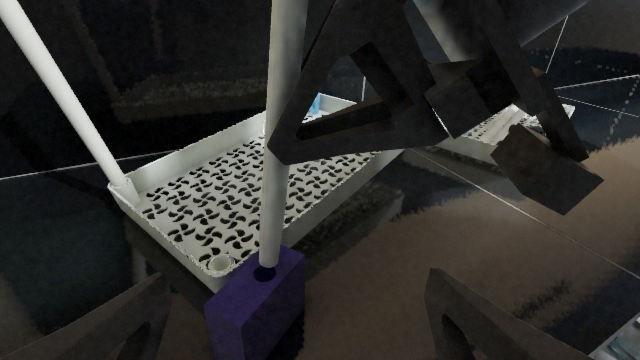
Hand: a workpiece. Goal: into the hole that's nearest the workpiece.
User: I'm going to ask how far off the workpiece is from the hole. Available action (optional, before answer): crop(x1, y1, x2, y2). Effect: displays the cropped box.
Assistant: crop(220, 190, 330, 300)
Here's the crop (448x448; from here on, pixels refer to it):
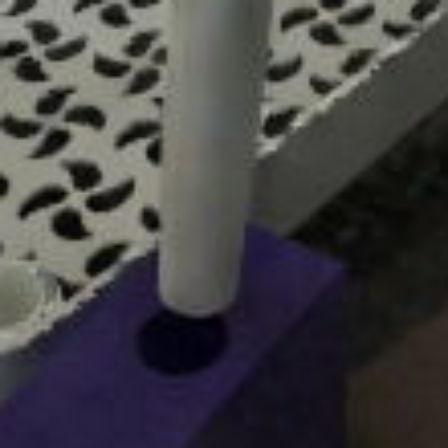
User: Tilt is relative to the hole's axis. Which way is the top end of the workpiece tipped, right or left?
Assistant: It's tipped right.
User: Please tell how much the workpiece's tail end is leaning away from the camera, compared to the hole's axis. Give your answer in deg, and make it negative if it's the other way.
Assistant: -1
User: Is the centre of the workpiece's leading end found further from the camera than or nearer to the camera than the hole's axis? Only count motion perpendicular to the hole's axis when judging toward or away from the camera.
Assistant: further
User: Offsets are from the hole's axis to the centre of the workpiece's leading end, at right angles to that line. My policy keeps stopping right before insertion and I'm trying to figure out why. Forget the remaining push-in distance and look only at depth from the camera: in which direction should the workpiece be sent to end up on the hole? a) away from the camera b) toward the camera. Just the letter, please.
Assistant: b
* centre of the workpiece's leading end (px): (197, 290)
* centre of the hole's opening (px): (182, 338)
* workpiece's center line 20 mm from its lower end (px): (205, 197)
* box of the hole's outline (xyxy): [134, 304, 229, 375]
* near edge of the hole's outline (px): (184, 375)
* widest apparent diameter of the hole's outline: 96 px
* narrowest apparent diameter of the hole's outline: 70 px
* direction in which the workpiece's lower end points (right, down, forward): [-0.14, 0.85, 0.50]
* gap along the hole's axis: 8.1 mm
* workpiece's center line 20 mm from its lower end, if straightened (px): (191, 195)
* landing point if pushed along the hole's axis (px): (200, 326)
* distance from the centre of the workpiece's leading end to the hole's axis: 3.8 mm
